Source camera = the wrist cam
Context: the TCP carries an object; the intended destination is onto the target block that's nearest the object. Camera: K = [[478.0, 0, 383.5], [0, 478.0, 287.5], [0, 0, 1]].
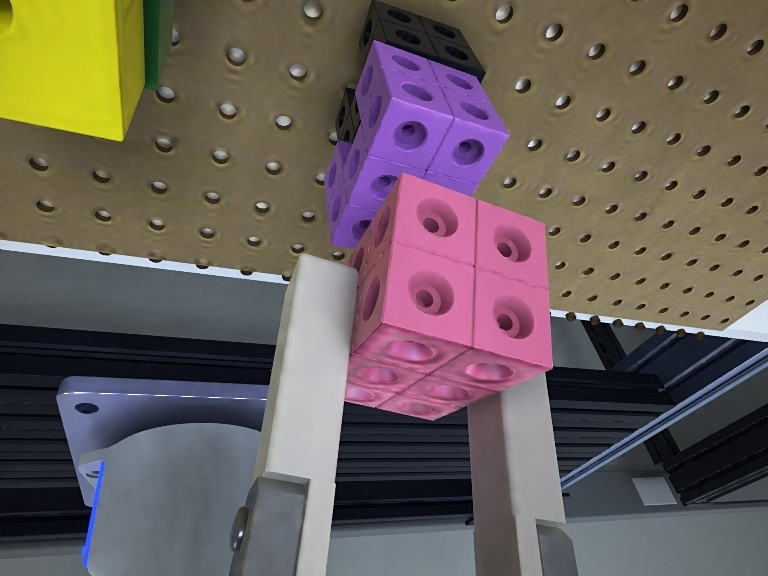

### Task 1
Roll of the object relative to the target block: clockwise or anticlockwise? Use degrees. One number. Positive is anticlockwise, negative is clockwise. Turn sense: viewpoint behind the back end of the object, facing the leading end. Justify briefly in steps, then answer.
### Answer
Across its leading end, its midline runs from (362, 235) to (484, 274)
Matched to the target block, that would run from (362, 234) to (483, 274)
So it's rolled about 1° anticlockwise
=> 1
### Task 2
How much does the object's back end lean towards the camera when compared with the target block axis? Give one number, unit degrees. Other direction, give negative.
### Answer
-8
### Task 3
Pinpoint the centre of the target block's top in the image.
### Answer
(413, 194)
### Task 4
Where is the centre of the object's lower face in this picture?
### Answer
(425, 255)
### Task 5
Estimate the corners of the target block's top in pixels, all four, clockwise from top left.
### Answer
(391, 96), (512, 134), (429, 264), (329, 246)
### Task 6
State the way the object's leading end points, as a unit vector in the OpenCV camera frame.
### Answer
[0.12, -0.87, 0.49]
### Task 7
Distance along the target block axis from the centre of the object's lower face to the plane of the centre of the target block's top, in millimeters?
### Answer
28.8 mm
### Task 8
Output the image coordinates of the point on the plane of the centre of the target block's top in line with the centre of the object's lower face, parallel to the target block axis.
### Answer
(408, 195)
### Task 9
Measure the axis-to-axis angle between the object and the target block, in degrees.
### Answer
19
